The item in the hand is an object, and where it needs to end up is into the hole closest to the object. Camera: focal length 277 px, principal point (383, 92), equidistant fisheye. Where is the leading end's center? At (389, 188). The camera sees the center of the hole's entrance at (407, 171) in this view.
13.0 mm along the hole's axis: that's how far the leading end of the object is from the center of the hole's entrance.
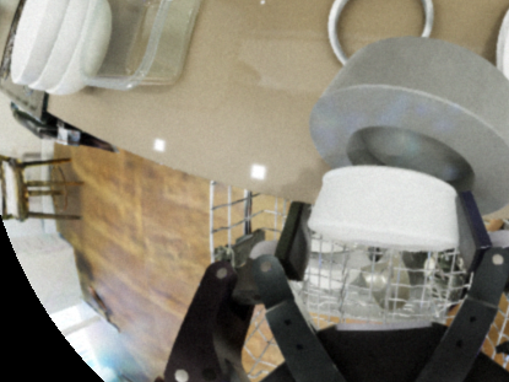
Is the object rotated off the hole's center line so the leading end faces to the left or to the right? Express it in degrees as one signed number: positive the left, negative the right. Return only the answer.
14

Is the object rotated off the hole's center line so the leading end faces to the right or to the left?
left

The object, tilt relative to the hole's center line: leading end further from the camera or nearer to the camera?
nearer

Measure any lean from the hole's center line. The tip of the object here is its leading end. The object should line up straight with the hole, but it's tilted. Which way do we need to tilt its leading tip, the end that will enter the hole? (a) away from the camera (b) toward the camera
a

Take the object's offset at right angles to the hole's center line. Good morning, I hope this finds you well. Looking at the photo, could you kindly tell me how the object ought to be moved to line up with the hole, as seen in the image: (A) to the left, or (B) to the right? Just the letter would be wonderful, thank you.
B

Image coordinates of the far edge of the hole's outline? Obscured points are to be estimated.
(397, 195)

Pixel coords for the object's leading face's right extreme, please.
(452, 195)

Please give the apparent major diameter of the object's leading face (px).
130

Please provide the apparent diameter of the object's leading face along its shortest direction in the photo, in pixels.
39

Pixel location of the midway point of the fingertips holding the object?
(381, 198)

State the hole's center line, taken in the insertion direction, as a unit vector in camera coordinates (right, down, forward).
[0.35, -0.66, 0.66]

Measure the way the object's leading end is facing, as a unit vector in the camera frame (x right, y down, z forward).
[0.13, -0.79, 0.59]

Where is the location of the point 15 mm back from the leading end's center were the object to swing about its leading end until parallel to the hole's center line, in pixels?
(379, 213)

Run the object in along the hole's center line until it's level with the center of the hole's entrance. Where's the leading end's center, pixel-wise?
(397, 168)
